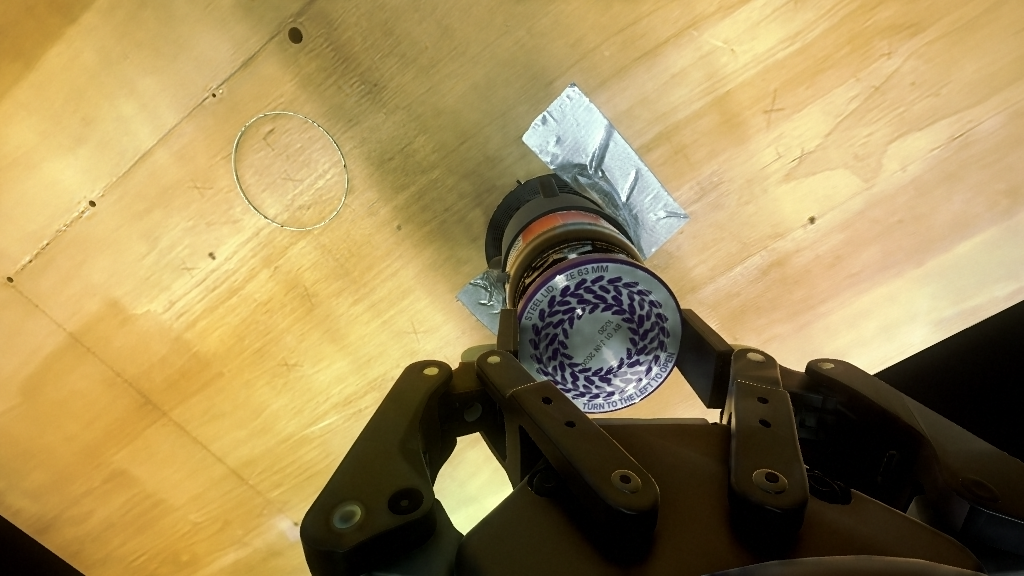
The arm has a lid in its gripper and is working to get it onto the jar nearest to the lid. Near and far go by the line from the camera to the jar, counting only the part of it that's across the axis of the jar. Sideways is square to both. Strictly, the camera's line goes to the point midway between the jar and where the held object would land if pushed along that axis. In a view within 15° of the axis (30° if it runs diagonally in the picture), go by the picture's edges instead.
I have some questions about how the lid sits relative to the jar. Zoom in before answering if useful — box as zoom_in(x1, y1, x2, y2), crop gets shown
zoom_in(460, 150, 730, 420)
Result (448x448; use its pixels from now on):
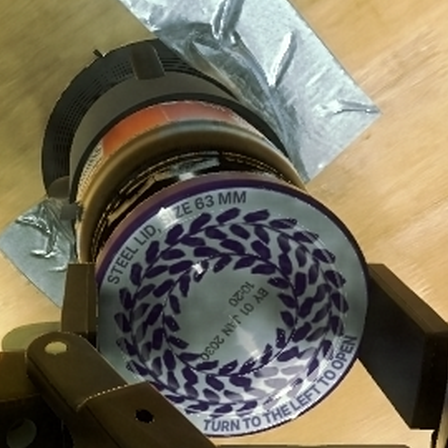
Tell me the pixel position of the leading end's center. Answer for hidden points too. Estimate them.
x=222, y=301
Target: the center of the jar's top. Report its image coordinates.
x=212, y=281
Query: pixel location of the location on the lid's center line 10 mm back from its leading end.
x=231, y=319
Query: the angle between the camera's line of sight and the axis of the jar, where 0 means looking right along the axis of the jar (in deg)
25.2°
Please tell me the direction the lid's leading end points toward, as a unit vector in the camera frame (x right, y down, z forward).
[-0.01, -0.32, 0.95]
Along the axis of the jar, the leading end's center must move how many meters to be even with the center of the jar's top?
0.0054 m
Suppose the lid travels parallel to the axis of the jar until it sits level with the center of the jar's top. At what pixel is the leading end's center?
x=218, y=292
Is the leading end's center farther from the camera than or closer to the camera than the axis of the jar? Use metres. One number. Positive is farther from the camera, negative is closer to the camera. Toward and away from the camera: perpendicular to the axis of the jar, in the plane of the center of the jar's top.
0.0035
